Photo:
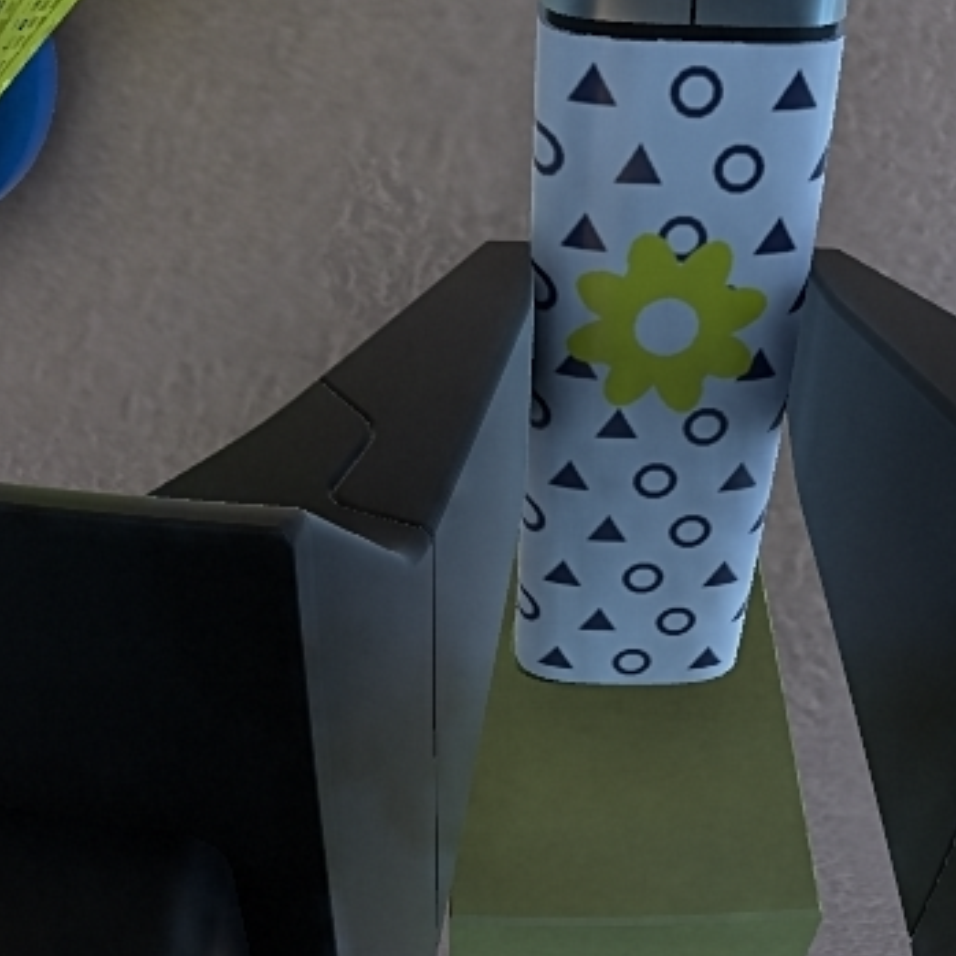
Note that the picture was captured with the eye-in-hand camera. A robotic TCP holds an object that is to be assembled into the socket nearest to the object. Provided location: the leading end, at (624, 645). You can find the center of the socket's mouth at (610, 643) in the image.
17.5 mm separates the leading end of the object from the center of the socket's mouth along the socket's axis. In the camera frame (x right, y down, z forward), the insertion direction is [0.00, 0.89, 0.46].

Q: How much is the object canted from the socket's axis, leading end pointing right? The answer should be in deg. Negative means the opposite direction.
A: -0.5
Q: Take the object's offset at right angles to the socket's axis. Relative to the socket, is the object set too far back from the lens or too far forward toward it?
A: Too far forward toward the lens, 15 mm.
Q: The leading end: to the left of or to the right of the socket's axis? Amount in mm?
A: 2 mm right
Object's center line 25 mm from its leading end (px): (646, 466)
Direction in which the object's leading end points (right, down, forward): [-0.01, 0.89, 0.46]
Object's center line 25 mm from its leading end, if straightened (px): (644, 466)
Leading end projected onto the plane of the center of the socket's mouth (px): (613, 744)
